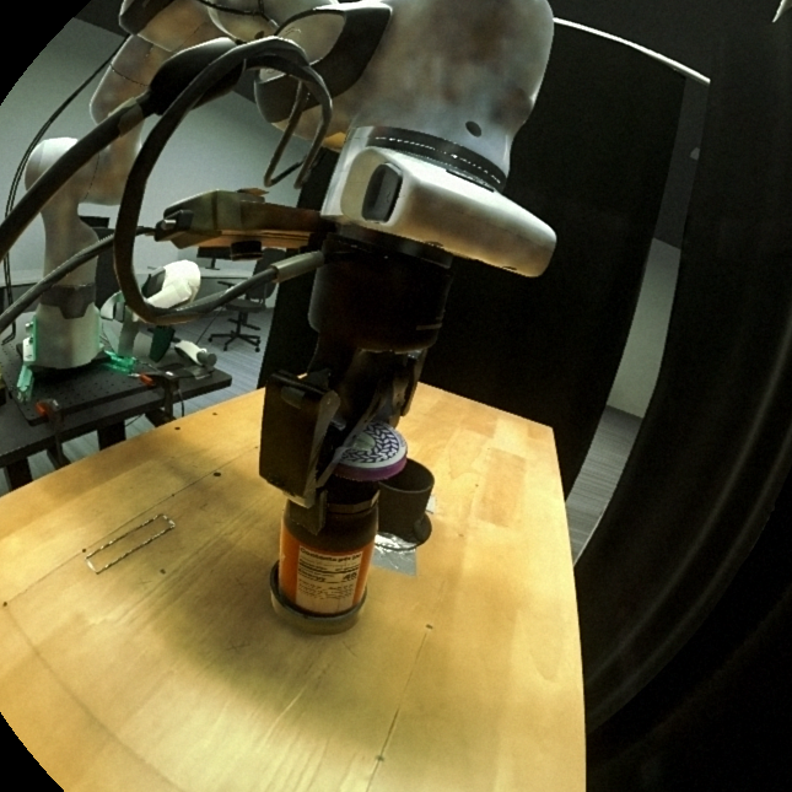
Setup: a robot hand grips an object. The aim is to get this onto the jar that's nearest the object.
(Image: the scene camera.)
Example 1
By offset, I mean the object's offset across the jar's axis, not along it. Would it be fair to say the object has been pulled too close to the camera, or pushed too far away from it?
pulled
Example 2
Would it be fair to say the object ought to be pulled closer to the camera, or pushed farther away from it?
pushed
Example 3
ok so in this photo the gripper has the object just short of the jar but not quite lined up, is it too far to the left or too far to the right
too far to the right
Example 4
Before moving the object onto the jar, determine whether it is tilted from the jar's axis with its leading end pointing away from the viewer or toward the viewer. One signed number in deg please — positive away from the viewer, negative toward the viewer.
+6
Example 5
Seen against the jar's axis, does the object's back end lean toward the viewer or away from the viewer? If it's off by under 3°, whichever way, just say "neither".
toward
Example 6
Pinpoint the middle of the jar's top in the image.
(337, 478)
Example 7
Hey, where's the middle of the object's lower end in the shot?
(355, 447)
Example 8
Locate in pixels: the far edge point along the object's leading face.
(359, 422)
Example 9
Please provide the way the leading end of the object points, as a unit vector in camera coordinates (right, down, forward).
[-0.30, 0.87, 0.39]
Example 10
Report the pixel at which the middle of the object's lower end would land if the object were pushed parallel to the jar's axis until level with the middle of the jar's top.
(348, 484)
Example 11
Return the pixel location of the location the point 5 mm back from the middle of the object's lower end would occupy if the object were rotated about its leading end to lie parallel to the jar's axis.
(356, 441)
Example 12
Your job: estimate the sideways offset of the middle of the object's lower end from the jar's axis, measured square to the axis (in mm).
10 mm
